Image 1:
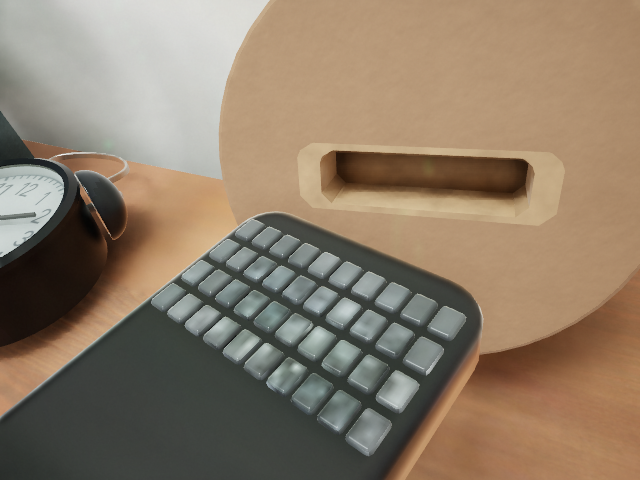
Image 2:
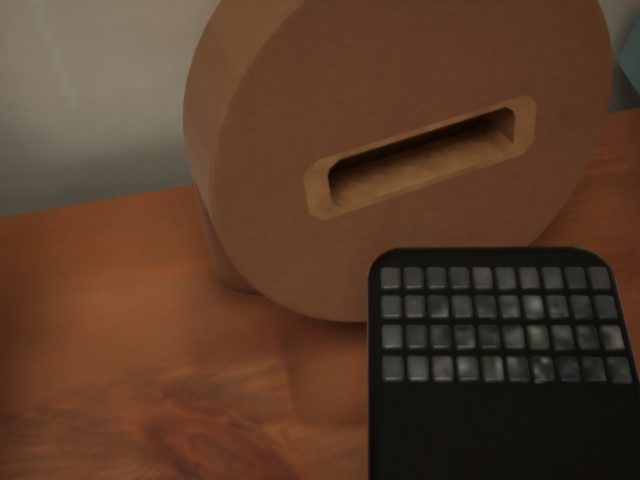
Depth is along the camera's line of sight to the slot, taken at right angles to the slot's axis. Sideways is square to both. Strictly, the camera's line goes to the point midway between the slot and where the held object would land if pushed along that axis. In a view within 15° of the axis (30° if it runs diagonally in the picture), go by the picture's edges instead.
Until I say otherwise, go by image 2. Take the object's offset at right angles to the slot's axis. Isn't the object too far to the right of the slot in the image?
No

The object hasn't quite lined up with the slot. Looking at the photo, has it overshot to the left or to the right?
It has overshot to the left.

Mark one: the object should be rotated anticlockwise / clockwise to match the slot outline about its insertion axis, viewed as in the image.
anticlockwise

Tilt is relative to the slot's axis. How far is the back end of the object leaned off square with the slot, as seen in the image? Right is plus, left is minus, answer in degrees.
-27°
